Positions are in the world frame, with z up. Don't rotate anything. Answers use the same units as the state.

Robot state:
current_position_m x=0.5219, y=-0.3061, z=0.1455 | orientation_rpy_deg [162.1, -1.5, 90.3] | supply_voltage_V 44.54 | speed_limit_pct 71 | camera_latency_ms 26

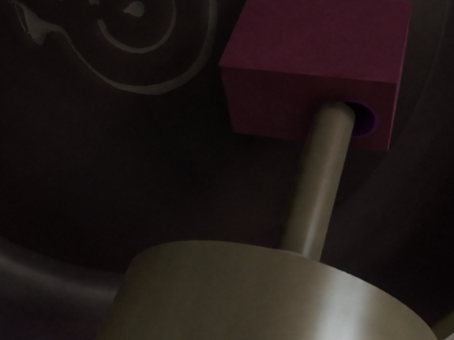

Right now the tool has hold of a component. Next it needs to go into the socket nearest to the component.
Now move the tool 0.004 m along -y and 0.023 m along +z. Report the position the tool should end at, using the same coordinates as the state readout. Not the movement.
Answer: x=0.5219, y=-0.3101, z=0.1685
